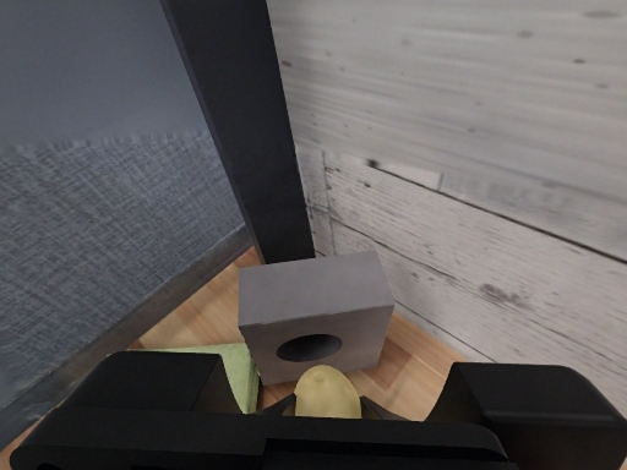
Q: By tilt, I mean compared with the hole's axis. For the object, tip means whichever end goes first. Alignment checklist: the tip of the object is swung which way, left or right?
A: left

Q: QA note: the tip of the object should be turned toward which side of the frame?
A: Right

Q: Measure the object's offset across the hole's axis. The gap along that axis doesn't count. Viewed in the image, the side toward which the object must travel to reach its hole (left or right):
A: Left

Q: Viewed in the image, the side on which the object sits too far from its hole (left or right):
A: Right

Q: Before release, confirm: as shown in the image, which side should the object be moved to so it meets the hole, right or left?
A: Left

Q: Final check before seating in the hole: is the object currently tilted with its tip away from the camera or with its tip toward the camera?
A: It is tilted with its tip 9° toward the camera.

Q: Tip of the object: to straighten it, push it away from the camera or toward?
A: Away

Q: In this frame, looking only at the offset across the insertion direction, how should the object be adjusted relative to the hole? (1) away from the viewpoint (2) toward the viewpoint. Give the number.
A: 1

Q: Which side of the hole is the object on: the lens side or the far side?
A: the lens side

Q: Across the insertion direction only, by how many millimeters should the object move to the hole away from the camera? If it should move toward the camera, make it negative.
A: +5 mm
